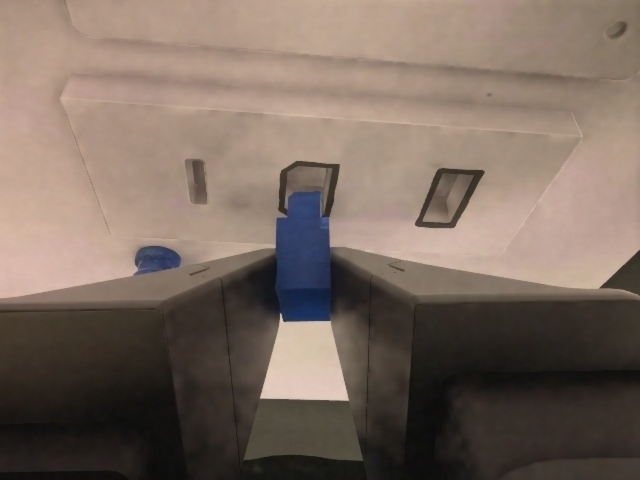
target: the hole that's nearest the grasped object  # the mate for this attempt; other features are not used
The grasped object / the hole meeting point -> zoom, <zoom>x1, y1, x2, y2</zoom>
<zoom>230, 140, 430, 340</zoom>
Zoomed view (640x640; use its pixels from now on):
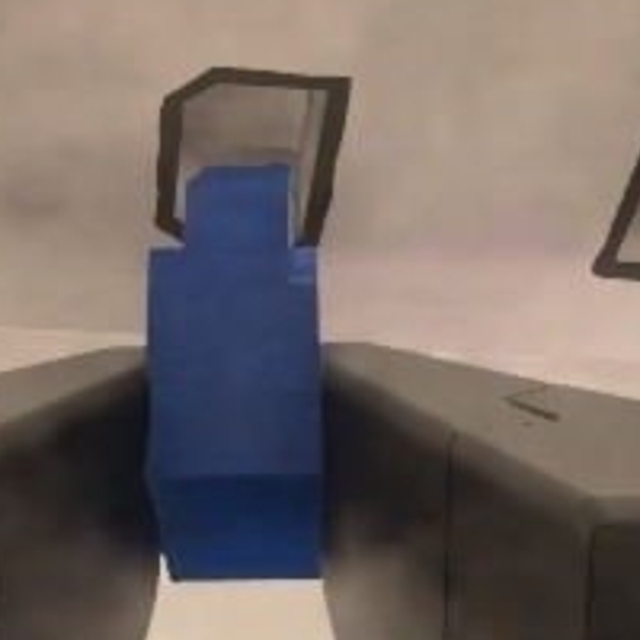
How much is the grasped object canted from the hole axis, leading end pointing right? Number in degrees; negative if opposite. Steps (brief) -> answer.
Leading end at (242, 223)
20 mm back along its center line: (239, 452)
If it were straight, that would be at (240, 437)
The difference has a component of 0.2 px left
At about 13.58 px/mm, that's 0.2 / 13.58 = 0.0 mm
Its tail end leans asin(0.0 / 20) = 0° that way
Answer: 0
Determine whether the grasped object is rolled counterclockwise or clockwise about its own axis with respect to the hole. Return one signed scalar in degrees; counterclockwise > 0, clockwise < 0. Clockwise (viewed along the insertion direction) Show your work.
Across its leading end, its midline runs from (191, 224) to (292, 222)
Matched to the hole, that would run from (191, 220) to (292, 226)
So it's rolled about 8° counterclockwise
Answer: 8
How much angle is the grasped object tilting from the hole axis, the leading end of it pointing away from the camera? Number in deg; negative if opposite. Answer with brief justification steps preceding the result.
If it were straight, the grasped object would be seen about 51° from end-on
It's seen about 58° from end-on
Its tail end leans 58 - 51 = 7° farther from the camera, so its leading end points closer to the camera
Answer: -7
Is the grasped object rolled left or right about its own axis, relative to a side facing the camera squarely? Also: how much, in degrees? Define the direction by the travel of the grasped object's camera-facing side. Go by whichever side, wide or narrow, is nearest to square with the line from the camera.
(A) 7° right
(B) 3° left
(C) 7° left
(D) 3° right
B
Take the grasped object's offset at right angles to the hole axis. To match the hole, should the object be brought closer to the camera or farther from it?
Closer
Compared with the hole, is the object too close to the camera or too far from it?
Too far
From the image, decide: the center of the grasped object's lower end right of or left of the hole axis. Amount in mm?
Left, 0.3 mm
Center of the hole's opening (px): (246, 170)
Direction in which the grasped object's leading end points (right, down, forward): [0.00, -0.88, 0.48]
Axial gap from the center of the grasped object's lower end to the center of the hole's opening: 4.1 mm
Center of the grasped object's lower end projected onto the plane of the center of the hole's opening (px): (242, 183)
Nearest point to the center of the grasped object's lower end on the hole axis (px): (246, 210)
